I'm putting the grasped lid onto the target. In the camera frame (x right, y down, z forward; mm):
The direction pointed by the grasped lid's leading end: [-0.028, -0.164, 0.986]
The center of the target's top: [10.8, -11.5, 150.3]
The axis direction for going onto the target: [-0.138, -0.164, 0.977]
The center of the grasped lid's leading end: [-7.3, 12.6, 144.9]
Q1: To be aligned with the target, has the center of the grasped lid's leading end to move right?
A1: yes
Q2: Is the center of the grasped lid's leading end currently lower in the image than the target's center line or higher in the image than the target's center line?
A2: lower
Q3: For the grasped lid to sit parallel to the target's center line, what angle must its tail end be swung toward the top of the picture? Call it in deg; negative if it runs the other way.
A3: 0
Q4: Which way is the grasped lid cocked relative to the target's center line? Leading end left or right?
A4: right
